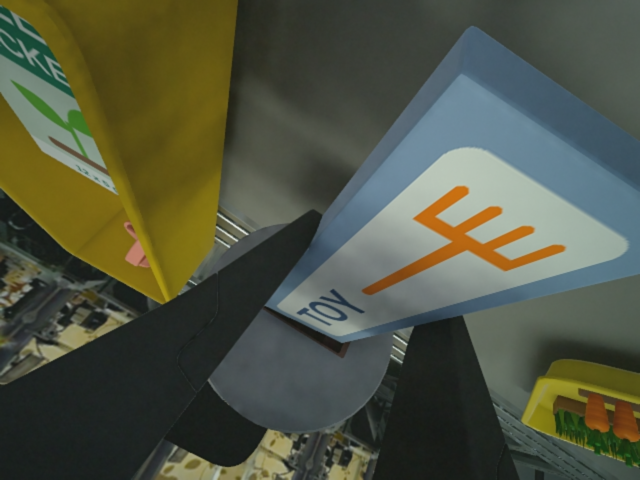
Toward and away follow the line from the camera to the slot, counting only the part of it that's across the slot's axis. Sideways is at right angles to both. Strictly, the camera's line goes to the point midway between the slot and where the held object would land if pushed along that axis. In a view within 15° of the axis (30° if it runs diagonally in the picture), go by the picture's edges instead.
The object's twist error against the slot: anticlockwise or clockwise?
The twist error is anticlockwise.
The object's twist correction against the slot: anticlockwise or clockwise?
The twist correction is clockwise.
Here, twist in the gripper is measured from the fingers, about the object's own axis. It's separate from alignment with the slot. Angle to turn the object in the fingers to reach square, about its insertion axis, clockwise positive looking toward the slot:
+5°
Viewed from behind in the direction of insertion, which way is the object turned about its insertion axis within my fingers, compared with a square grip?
Anticlockwise
